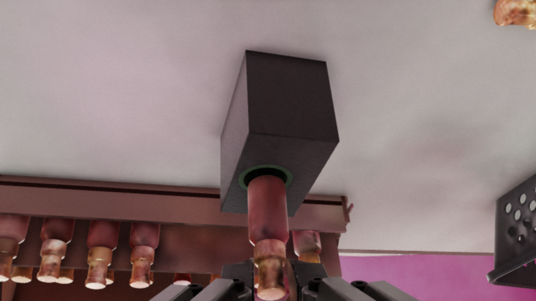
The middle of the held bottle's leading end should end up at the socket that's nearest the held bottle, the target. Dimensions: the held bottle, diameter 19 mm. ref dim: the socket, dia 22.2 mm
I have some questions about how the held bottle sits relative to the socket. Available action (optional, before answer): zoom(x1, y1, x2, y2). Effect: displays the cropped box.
zoom(130, 111, 320, 301)
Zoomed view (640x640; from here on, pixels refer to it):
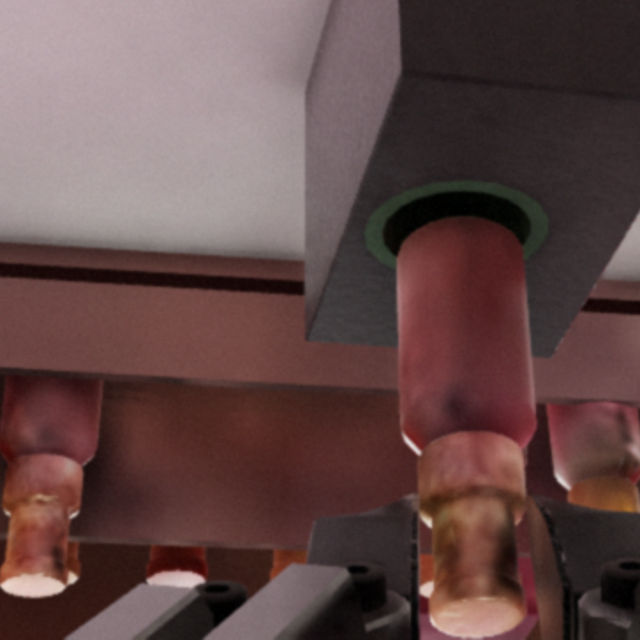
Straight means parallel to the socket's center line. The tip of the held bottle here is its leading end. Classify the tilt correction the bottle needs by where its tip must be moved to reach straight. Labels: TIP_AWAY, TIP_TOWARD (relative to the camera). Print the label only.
TIP_TOWARD
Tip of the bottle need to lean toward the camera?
Yes
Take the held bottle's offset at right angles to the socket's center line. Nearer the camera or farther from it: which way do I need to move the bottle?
Nearer the camera.
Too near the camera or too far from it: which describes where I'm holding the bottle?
Too far from it.
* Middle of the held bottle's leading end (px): (460, 247)
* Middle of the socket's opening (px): (456, 232)
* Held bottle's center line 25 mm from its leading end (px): (468, 394)
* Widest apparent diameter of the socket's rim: 148 px
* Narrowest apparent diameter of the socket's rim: 78 px
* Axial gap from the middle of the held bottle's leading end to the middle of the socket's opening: 1.8 mm
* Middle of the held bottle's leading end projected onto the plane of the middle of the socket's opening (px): (459, 237)
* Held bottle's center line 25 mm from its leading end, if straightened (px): (469, 398)
